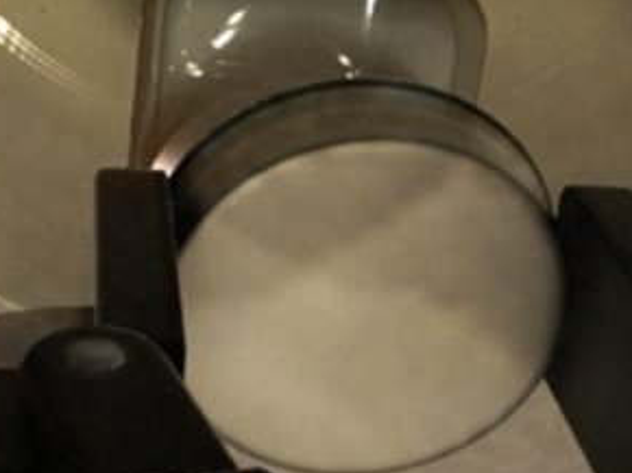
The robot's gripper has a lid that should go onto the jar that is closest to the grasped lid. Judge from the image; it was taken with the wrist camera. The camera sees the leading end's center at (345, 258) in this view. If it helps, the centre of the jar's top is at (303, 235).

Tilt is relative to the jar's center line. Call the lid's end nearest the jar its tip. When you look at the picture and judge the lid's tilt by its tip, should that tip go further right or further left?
The tip should go further right.
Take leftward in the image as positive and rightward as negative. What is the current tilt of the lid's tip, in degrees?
5°
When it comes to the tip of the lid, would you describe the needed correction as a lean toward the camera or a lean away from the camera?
Away
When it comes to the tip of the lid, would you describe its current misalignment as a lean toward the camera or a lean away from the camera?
Toward
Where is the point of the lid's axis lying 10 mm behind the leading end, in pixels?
(361, 311)
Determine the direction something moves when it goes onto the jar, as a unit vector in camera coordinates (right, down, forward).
[0.12, -0.37, 0.92]
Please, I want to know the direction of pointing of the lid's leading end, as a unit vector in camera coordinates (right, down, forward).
[0.01, -0.47, 0.88]
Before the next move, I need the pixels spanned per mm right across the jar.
9.1
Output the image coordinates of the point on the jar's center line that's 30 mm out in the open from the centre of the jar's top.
(313, 369)
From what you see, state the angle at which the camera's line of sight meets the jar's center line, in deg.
25
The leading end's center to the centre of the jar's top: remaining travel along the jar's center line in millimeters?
7.5 mm
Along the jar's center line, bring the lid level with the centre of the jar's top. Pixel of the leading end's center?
(341, 228)
